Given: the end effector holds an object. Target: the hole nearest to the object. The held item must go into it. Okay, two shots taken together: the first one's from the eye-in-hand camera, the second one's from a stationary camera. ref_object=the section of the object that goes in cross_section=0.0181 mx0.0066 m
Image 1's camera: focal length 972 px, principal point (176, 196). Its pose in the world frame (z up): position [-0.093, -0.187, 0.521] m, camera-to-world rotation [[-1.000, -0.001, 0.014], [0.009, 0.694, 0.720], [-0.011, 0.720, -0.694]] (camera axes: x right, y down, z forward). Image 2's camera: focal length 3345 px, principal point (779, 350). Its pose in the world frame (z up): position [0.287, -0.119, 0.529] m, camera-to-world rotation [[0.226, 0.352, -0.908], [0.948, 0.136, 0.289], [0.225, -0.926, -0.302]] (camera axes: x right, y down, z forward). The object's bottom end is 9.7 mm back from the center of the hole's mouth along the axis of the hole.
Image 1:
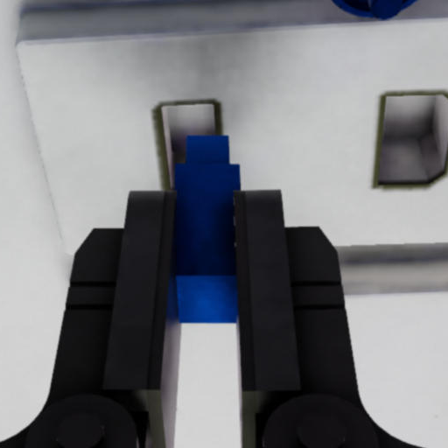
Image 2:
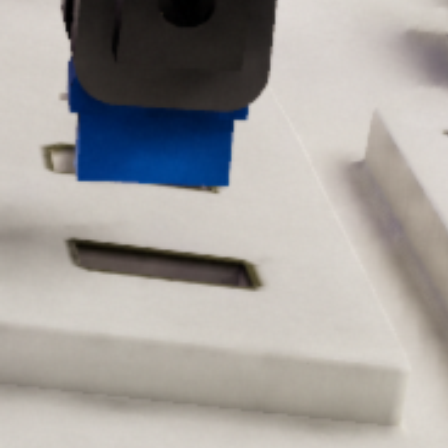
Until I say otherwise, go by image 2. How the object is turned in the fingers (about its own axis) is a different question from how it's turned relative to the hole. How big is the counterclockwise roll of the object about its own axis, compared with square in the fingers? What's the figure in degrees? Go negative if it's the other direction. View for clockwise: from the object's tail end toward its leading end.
+1
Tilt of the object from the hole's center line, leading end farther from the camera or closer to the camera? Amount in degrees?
farther, 1 deg
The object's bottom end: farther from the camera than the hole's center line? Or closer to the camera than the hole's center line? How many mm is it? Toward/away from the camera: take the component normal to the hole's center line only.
farther, 3 mm
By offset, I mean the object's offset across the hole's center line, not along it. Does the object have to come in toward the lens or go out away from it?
in
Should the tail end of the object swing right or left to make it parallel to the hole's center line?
right
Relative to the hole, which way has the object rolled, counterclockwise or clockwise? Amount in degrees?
clockwise, 1 deg
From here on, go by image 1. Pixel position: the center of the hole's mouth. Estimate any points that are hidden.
(191, 151)
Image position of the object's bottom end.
(209, 180)
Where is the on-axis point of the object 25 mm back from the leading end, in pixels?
(210, 295)
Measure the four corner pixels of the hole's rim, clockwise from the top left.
(160, 106), (213, 104), (219, 192), (170, 194)
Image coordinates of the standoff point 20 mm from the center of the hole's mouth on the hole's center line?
(191, 241)
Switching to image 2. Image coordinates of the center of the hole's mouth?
(164, 264)
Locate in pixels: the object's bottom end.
(151, 175)
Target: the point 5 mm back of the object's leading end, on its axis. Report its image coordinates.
(154, 134)
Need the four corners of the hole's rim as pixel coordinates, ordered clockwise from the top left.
(74, 241), (243, 262), (254, 286), (82, 266)
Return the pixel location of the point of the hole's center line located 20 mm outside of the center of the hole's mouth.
(193, 103)
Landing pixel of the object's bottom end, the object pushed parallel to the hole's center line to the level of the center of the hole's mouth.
(137, 252)
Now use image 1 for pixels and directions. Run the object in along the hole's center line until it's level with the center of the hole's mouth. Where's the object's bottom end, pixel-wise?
(209, 138)
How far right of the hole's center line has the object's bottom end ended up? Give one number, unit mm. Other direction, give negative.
+3
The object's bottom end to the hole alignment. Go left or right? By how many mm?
left, 3 mm
